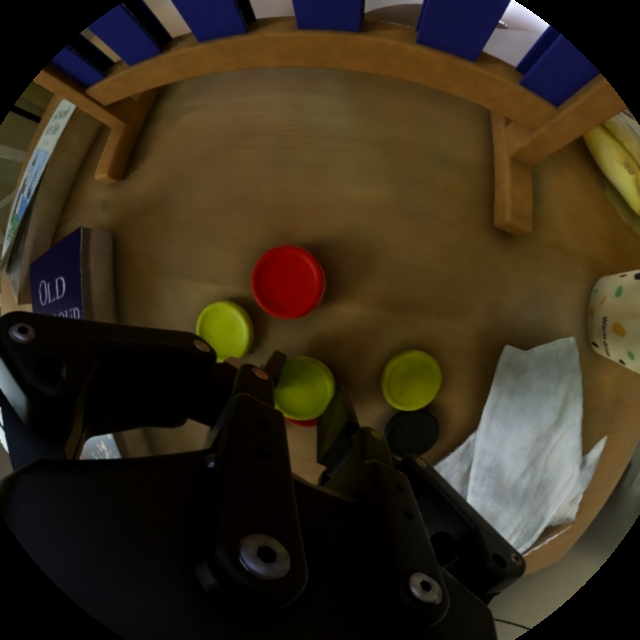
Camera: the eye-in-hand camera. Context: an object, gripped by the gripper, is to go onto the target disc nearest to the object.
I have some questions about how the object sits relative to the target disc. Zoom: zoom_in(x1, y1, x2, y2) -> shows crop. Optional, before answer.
zoom_in(180, 320, 360, 500)
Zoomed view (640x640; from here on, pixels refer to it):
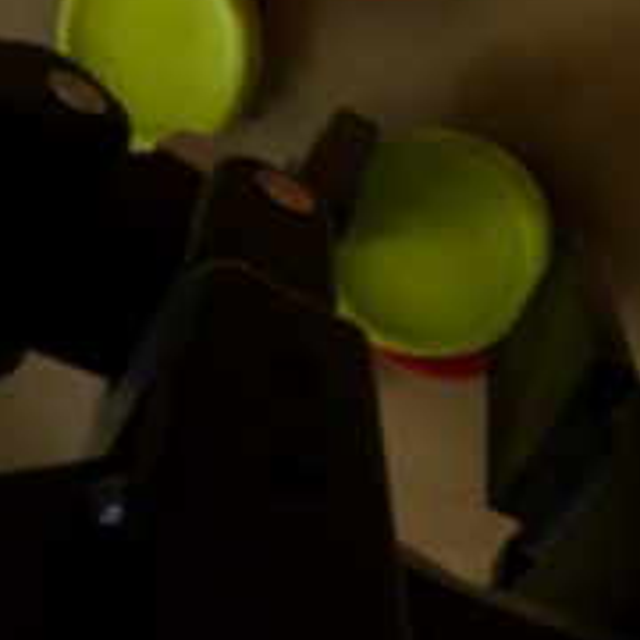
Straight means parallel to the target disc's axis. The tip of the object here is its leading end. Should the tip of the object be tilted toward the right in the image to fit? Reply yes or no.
yes
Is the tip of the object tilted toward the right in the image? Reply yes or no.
no
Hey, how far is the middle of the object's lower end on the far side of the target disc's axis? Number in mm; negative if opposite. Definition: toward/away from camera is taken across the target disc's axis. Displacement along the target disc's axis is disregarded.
-7.3
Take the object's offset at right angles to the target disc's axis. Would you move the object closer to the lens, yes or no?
No
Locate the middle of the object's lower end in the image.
[434, 239]
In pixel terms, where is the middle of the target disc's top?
[448, 286]
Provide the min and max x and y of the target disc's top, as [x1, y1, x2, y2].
[339, 181, 560, 382]
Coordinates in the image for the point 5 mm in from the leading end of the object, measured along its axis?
[433, 253]
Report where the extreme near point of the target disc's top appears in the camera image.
[483, 186]
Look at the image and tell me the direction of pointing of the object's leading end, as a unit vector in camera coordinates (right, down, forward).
[-0.04, -0.13, 0.99]
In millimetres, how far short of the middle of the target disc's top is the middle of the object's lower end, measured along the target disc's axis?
2.5 mm
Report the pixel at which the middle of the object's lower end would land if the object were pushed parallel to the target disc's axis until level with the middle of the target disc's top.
[436, 232]
